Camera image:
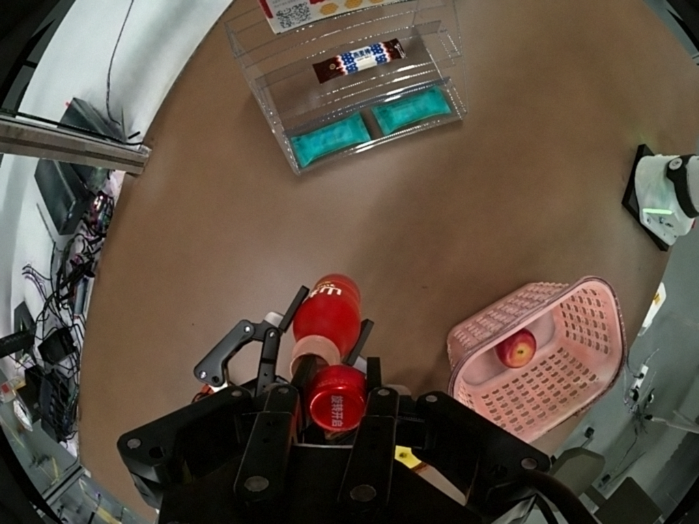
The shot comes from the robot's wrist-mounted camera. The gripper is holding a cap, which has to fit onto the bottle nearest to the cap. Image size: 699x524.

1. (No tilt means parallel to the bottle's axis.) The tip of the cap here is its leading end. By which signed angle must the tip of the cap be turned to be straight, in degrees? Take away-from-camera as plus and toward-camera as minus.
+2.8°
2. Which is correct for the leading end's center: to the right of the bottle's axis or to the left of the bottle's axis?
right
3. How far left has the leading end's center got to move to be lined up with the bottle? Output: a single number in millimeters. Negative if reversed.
16.4
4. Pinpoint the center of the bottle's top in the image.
(311, 371)
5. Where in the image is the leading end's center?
(339, 388)
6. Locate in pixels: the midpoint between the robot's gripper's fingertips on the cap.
(341, 374)
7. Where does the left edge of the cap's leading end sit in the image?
(312, 381)
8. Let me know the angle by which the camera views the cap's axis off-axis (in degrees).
33.8
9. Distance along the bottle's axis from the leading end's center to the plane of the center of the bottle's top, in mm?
12.7 mm
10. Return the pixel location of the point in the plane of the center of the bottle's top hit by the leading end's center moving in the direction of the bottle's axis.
(341, 376)
